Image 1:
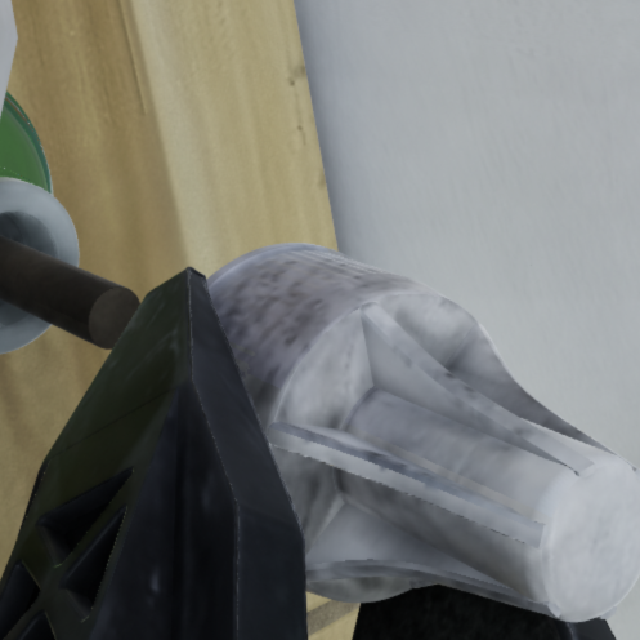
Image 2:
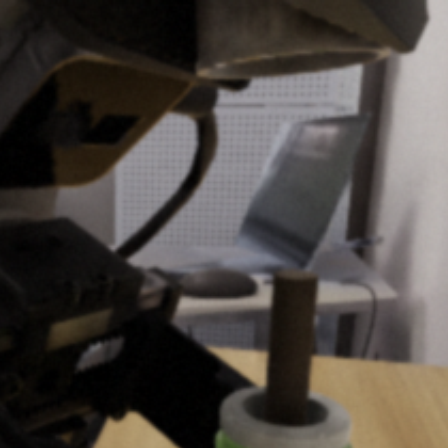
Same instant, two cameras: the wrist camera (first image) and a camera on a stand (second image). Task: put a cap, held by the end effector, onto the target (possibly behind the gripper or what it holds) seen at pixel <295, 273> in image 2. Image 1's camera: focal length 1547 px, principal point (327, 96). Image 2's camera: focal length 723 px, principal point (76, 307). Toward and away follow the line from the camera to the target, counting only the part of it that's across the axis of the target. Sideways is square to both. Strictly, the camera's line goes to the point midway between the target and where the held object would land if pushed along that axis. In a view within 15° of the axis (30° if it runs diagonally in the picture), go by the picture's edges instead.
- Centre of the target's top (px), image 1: (116, 319)
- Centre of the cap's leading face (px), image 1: (277, 394)
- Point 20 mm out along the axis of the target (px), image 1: (231, 372)
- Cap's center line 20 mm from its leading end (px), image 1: (415, 457)
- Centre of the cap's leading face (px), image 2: (289, 65)
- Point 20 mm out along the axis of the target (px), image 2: (306, 145)
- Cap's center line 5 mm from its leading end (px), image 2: (289, 31)
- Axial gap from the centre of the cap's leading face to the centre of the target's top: 31.5 mm
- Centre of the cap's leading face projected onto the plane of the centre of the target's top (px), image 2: (275, 268)
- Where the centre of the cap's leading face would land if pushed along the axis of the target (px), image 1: (86, 306)

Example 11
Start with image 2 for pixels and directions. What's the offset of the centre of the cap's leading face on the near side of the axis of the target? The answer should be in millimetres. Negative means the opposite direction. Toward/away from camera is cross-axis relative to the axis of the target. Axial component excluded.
-3.0

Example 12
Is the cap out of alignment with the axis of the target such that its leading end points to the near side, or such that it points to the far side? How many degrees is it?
5° to the near side

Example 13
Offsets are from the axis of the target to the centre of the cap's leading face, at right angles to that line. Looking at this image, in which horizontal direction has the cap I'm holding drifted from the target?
To the left.

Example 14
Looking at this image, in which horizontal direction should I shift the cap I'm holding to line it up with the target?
To the right.

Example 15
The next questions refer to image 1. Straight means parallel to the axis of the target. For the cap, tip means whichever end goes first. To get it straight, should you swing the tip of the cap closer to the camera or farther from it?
closer

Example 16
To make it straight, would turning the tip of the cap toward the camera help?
Yes
